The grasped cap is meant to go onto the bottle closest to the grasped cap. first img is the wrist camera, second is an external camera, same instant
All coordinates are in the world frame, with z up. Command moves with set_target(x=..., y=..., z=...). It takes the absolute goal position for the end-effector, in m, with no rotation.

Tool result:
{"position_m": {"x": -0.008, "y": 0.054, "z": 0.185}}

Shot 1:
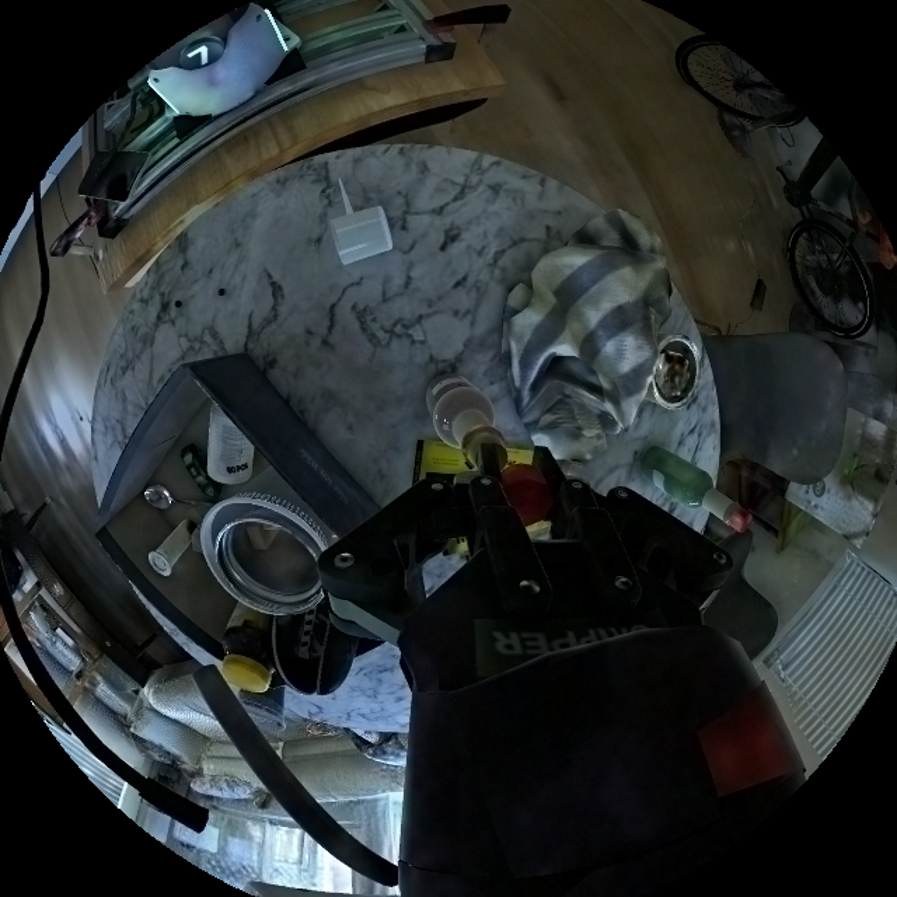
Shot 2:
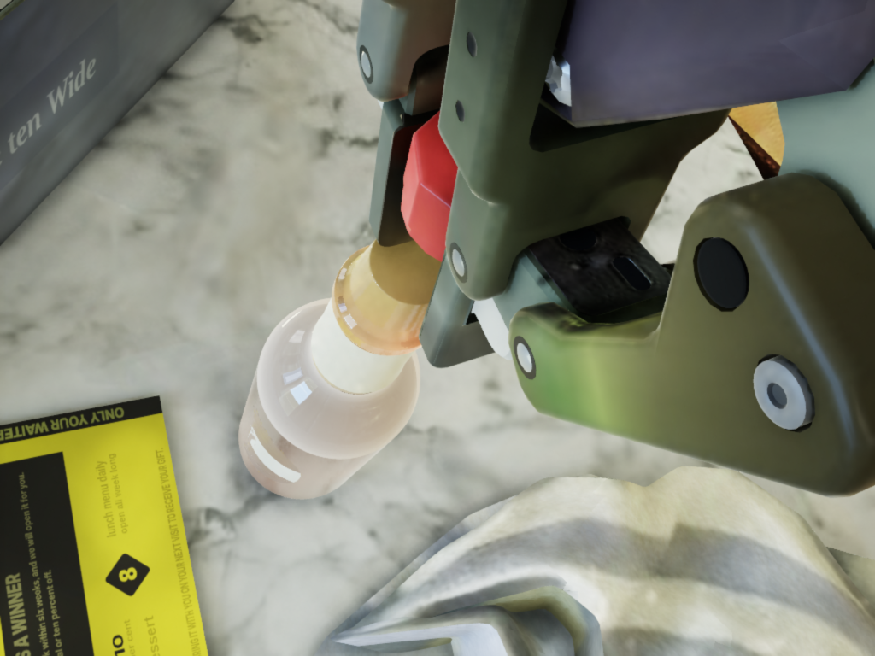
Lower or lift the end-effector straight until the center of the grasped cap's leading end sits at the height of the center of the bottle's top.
set_target(x=-0.008, y=0.054, z=0.151)
